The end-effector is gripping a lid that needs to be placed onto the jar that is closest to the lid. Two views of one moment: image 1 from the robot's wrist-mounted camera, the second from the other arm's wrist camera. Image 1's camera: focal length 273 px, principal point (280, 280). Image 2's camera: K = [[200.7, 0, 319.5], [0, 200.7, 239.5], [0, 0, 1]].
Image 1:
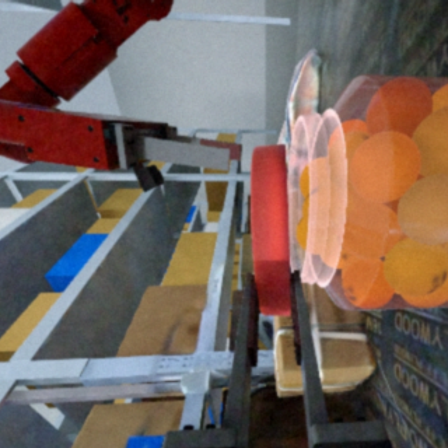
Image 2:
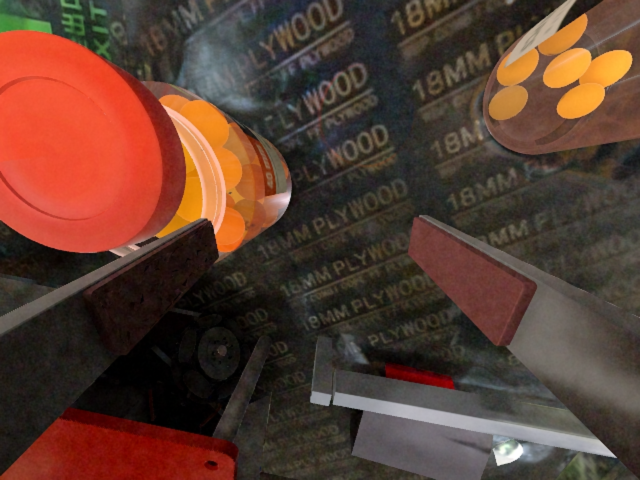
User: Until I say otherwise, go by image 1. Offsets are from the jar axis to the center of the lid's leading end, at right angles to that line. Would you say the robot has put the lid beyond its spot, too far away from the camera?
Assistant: No

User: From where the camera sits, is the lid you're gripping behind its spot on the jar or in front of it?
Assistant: In front

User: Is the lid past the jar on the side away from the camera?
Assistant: No

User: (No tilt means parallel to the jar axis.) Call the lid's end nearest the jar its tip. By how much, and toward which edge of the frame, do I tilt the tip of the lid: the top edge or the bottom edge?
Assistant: 2° toward the bottom edge

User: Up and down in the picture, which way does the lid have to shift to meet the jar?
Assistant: Up

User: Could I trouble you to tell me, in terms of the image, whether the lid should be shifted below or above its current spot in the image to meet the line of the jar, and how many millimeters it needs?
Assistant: Above, 22.1 mm

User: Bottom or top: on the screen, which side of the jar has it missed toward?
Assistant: bottom

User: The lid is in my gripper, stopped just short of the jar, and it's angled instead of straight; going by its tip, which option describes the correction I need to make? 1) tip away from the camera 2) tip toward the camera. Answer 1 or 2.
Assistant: 1
